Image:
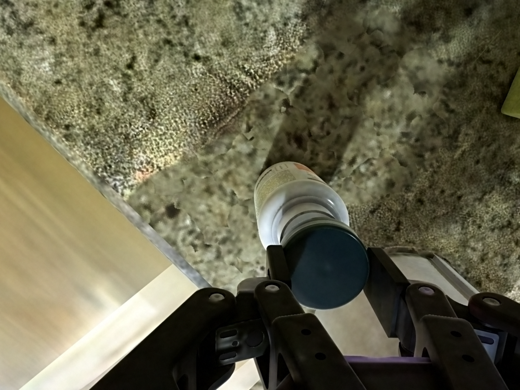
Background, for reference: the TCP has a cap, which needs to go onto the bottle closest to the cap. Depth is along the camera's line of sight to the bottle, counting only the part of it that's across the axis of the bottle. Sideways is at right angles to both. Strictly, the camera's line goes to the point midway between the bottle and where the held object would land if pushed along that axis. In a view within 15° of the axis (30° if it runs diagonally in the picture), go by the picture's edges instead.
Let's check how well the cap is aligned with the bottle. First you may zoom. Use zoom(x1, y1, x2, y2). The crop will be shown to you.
zoom(220, 190, 370, 340)
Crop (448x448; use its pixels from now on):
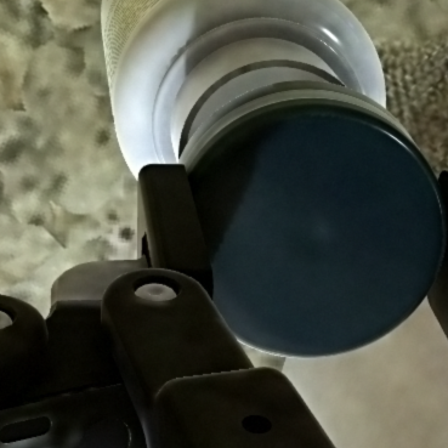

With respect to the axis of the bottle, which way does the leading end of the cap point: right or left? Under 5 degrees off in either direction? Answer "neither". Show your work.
Leading end at [297, 202]
10 mm back along its center line: [307, 228]
If it were straight, that would be at [311, 228]
The difference has a component of 3.6 px left
At about 6.78 px/mm, that's 3.6 / 6.78 = 0.5 mm
Its tail end leans asin(0.5 / 10) = 3° that way, so its leading end points right
Answer: neither

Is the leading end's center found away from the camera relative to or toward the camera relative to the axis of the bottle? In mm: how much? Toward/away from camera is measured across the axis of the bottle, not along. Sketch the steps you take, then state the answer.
Leading end at [297, 202], bottle at [274, 152]
Gap along the axis ≈ 8.9 mm
Pushed straight on, it lands at [286, 180]
Its miss has a component of 30.6 px away from the camera
Scale that way ≈ 5.68 px/mm
Offset = 30.6 / 5.68 = 5.4 mm
Answer: Away, 5.4 mm
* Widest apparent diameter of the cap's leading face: 258 px
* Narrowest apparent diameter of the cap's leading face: 237 px
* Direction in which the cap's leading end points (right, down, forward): [0.01, -0.23, 0.97]
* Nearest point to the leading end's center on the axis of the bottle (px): [285, 172]
